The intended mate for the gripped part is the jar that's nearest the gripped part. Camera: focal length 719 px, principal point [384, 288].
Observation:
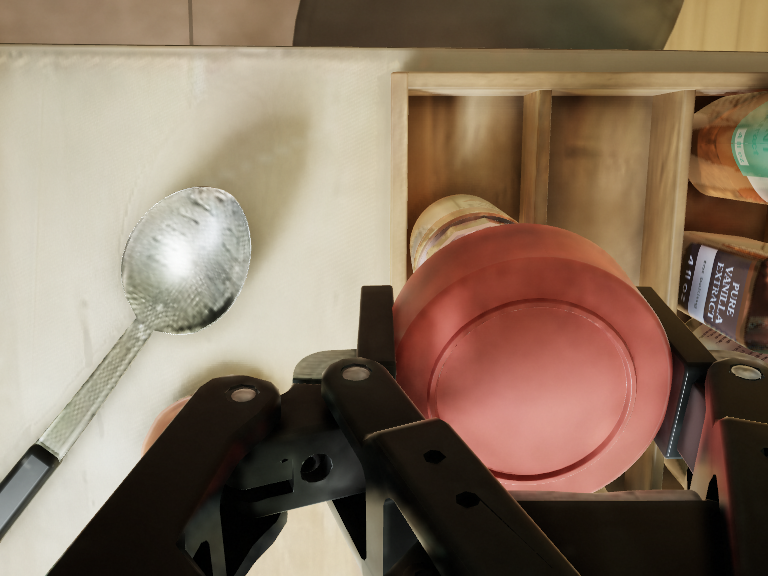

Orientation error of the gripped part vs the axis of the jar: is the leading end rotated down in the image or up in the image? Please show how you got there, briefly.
Leading end at [513, 348]
20 mm back along its center line: [532, 395]
If it were straight, that would be at [531, 378]
The difference has a component of 17.4 px down in the image
At about 5.04 px/mm, that's 17.4 / 5.04 = 3.5 mm
Its back end leans asin(3.5 / 20) = 10° that way, so its leading end points up in the image
Answer: Up
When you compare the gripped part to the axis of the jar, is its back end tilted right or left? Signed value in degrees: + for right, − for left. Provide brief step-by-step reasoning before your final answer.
Leading end at [513, 348]
20 mm back along its center line: [532, 395]
If it were straight, that would be at [531, 378]
The difference has a component of 1.8 px right
At about 5.29 px/mm, that's 1.8 / 5.29 = 0.3 mm
Its back end leans asin(0.3 / 20) = 1° that way, so its leading end points left
Answer: 1
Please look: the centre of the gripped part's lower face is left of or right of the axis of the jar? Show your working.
Leading end at [513, 348], jar at [489, 291]
Gap along the axis ≈ 105.1 mm
Pushed straight on, it lands at [463, 267]
Its miss has a component of 26.2 px left
Scale that way ≈ 2.78 px/mm
Offset = 26.2 / 2.78 = 9.4 mm
Answer: Left
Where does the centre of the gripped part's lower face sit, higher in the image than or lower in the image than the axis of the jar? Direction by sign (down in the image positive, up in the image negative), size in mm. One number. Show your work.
Leading end at [513, 348], jar at [489, 291]
Gap along the axis ≈ 105.1 mm
Pushed straight on, it lands at [463, 267]
Its miss has a component of 24.1 px up in the image
Scale that way ≈ 2.73 px/mm
Offset = 24.1 / 2.73 = 8.8 mm
Answer: -8.8
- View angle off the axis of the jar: 14 degrees
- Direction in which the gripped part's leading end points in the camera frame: [-0.01, -0.36, 0.93]
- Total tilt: 10 degrees
